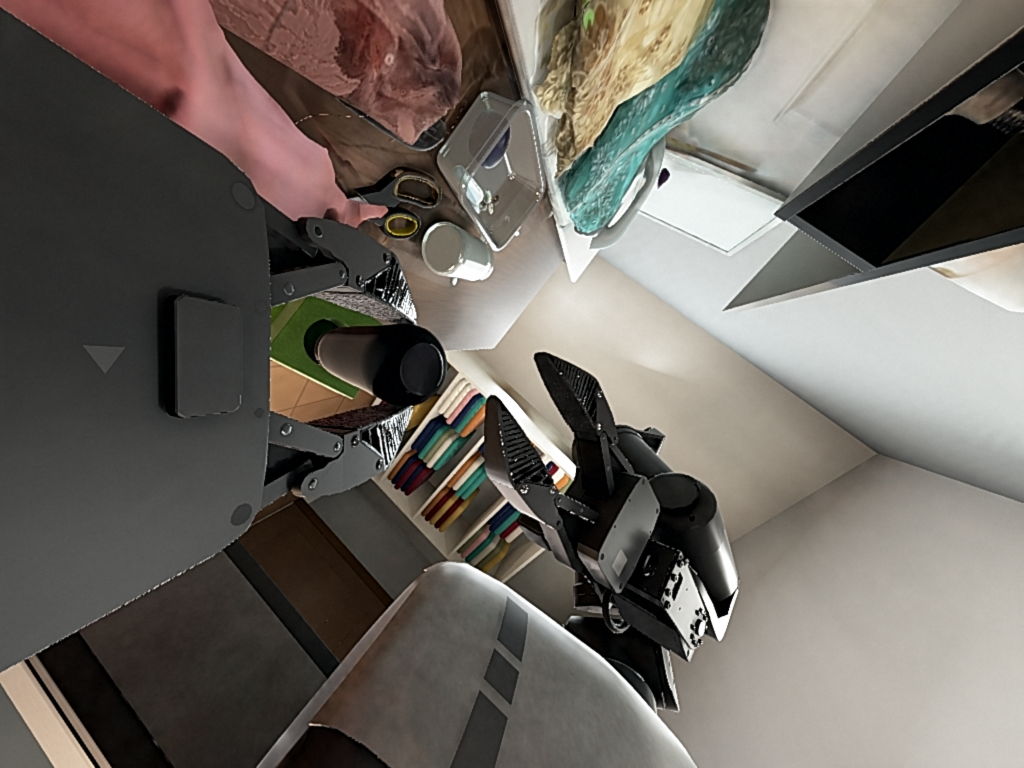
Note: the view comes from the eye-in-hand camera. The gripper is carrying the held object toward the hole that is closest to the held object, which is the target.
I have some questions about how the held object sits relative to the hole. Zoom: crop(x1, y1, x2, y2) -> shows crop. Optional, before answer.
crop(270, 260, 460, 450)
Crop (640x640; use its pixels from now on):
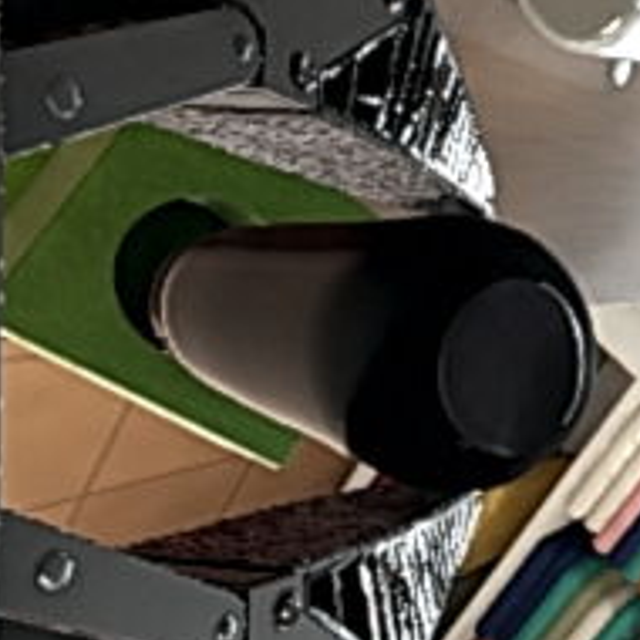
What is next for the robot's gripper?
Move the held object 5.4 mm up in the image. Then slide it straight in.
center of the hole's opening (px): (209,280)
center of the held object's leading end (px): (233,306)
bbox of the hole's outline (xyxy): [113, 196, 293, 361]
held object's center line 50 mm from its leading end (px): (315,323)
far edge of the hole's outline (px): (293,296)
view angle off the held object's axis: 18°
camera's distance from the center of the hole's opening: 31.4 cm
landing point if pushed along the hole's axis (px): (205,300)
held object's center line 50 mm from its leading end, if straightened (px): (321,323)
